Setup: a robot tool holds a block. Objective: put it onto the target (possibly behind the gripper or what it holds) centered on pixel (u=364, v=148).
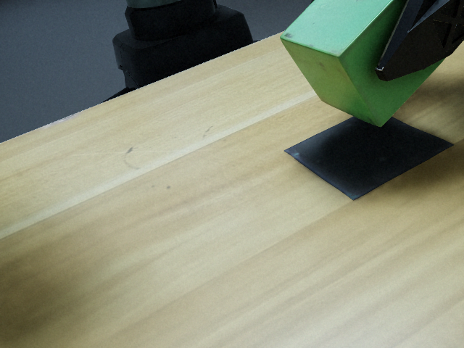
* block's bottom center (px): (380, 81)
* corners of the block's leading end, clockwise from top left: (380, 39), (448, 57), (380, 129), (320, 102)
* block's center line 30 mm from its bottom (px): (350, 28)
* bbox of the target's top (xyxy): [280, 106, 455, 200]
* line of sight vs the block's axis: 52°
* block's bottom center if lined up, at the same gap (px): (362, 96)
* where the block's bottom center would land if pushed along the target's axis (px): (381, 132)

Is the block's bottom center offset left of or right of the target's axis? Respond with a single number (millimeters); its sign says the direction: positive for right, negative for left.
7.6

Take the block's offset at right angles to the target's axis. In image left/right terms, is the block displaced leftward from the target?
No

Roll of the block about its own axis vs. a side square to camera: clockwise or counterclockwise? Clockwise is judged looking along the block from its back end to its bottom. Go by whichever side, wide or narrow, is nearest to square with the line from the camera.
counterclockwise

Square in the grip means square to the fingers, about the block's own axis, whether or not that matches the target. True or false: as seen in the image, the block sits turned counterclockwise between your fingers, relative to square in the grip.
False

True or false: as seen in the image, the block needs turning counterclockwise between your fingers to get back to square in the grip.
True

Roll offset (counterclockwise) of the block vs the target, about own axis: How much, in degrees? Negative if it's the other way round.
-1

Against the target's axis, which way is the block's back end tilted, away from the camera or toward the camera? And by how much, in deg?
toward, 15°

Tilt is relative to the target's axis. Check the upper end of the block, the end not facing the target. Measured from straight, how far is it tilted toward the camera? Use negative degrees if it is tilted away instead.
15°

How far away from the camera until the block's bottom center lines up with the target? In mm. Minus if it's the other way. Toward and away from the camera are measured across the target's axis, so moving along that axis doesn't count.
-12.3

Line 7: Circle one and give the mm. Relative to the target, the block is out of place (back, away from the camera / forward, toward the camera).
Back, away from the camera, 12.3 mm

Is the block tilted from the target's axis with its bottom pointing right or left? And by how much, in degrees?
right, 21°

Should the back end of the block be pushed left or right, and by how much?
Right, 21°
